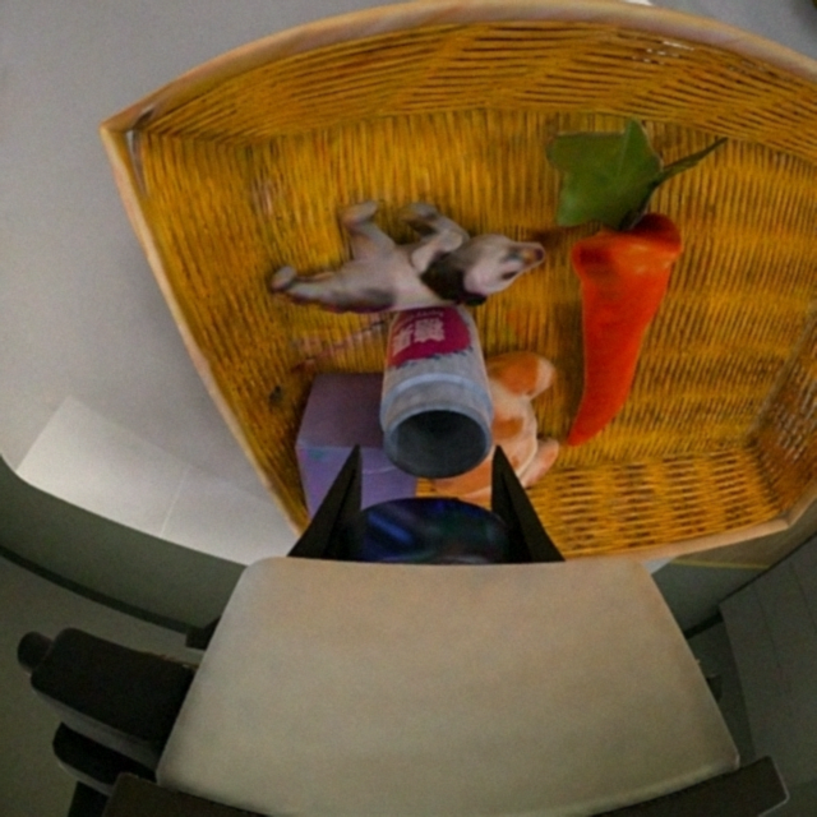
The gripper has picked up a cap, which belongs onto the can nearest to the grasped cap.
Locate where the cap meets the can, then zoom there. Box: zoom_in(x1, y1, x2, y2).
zoom_in(290, 380, 540, 630)
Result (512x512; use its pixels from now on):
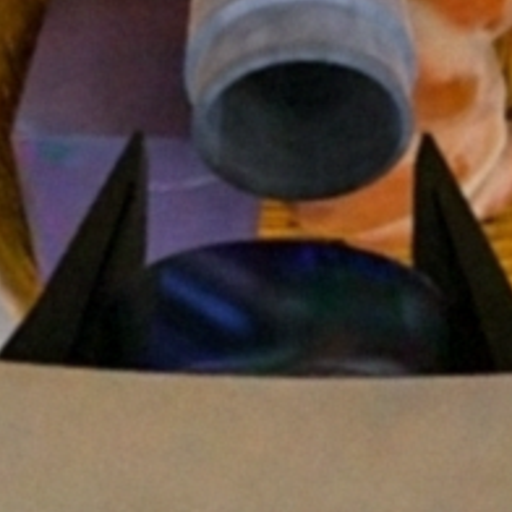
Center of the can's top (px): [303, 133]
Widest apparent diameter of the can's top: 224 px
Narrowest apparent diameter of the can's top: 151 px
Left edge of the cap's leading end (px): [116, 317]
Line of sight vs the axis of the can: 48 degrees
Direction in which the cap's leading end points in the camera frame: [0.04, -0.73, 0.68]
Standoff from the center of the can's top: 38.6 mm
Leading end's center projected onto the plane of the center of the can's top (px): [278, 131]
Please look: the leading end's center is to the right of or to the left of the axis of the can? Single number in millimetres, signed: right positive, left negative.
-4.5
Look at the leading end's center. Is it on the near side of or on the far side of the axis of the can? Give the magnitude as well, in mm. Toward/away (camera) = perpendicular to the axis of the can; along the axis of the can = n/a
Near side, 0.7 mm
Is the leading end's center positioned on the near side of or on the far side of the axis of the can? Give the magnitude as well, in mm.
Near side, 0.7 mm
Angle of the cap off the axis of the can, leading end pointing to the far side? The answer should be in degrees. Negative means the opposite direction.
-4
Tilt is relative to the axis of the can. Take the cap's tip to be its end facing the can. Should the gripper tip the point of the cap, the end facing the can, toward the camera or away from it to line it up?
Away from it
